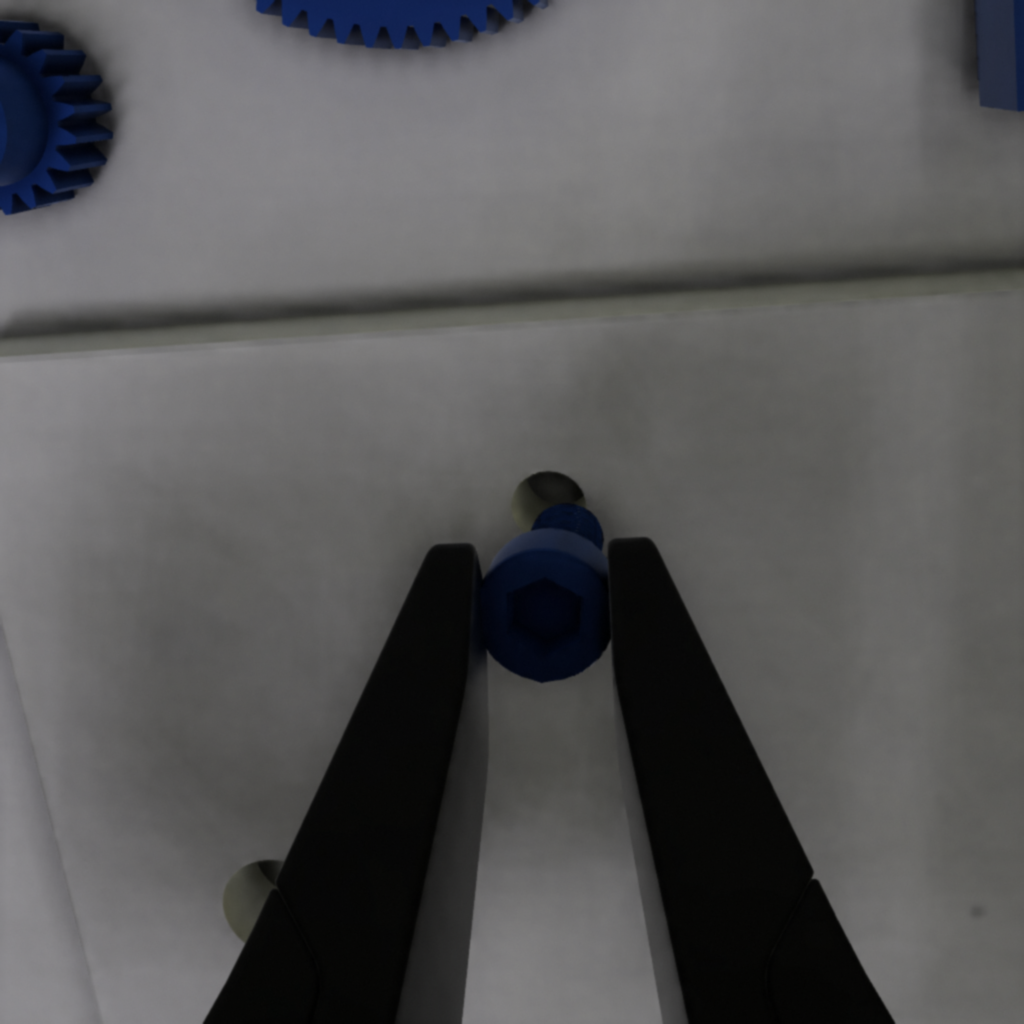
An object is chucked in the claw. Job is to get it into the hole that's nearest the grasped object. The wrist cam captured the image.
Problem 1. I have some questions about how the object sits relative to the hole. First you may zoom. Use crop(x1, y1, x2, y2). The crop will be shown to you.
crop(380, 410, 660, 690)
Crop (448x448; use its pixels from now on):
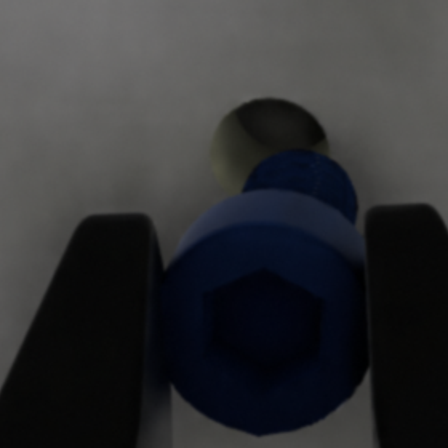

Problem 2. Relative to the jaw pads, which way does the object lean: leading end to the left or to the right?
right

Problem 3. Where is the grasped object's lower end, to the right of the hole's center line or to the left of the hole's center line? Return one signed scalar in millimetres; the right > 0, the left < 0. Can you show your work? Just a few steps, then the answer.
Leading end at [299, 203], hole at [270, 156]
Gap along the axis ≈ 9.8 mm
Pushed straight in, it lands at [310, 157]
Its miss has a component of 39.1 px to the right
Scale that way ≈ 13.24 px/mm
Offset = 39.1 / 13.24 = 3.0 mm
=> +3.0

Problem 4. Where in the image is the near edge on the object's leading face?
[314, 149]

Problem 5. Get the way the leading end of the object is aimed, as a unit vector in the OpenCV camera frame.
[0.12, -0.24, 0.96]

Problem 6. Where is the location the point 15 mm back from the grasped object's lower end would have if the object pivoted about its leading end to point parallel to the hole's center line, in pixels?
[278, 288]

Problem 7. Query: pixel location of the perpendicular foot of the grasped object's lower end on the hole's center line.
[256, 202]

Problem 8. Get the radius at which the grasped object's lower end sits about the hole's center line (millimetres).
3.1
